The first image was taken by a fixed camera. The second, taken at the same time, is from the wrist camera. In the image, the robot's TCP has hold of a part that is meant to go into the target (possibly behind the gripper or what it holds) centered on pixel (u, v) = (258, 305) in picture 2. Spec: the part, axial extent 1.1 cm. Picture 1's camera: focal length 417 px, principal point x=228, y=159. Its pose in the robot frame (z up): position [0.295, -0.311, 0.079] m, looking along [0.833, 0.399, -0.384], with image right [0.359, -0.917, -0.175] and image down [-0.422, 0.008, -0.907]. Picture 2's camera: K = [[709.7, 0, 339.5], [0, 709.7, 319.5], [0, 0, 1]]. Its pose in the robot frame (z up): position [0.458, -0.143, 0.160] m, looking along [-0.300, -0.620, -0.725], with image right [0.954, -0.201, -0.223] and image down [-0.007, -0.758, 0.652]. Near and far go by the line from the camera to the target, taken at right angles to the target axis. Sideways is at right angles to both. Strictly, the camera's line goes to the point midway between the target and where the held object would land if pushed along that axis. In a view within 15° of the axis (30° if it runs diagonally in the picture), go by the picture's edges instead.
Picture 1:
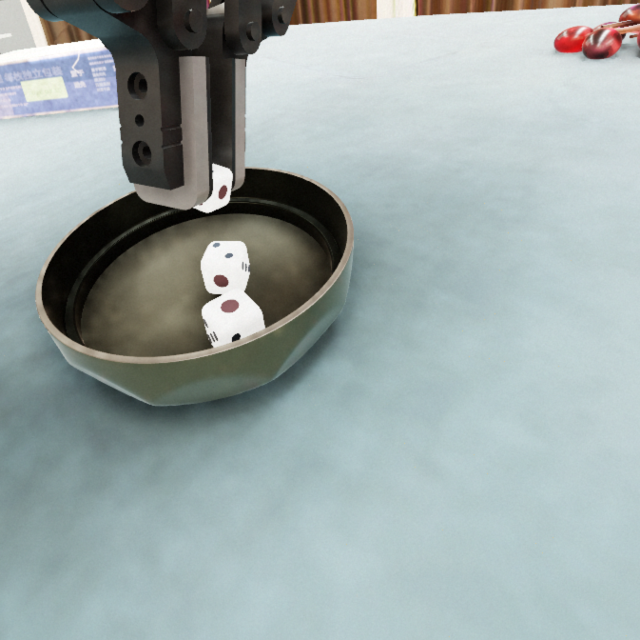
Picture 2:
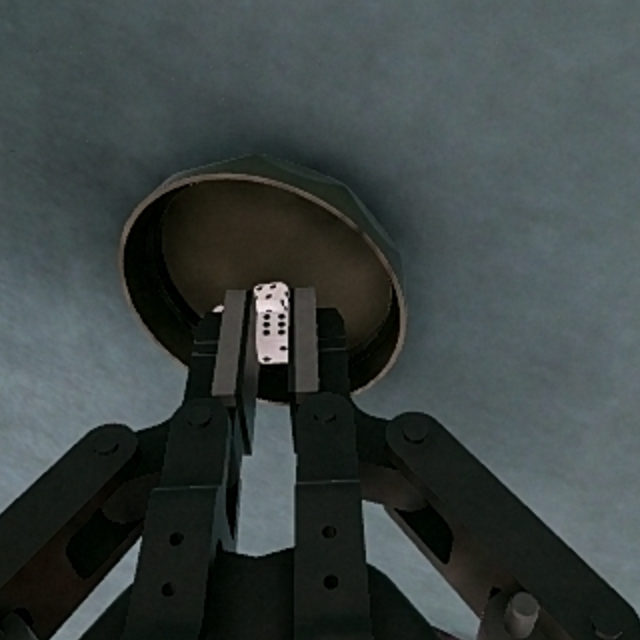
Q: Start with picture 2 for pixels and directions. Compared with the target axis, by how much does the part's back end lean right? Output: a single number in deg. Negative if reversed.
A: +18

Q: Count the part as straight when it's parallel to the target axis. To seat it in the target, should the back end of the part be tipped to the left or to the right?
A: left

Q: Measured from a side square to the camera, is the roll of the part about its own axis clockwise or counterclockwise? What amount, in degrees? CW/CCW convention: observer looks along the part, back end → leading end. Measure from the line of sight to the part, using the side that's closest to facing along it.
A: 4 degrees counterclockwise

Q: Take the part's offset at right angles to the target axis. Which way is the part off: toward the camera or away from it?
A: Toward the camera, 2.6 mm.

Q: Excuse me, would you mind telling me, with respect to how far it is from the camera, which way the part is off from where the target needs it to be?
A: Too near the camera
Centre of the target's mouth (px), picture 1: x=194, y=233
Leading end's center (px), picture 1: x=204, y=205
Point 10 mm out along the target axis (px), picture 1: x=186, y=201
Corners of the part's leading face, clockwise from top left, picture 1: x=177, y=203, x=201, y=194, x=231, y=206, x=207, y=216
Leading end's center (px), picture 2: x=275, y=320
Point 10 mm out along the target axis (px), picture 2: x=247, y=329
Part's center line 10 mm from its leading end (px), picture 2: x=275, y=350
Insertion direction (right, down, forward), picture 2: [0.22, -0.65, 0.73]
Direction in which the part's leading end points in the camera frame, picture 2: [-0.04, -0.79, 0.61]
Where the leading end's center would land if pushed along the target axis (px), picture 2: x=281, y=308
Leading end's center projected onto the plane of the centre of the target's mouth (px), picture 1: x=208, y=220
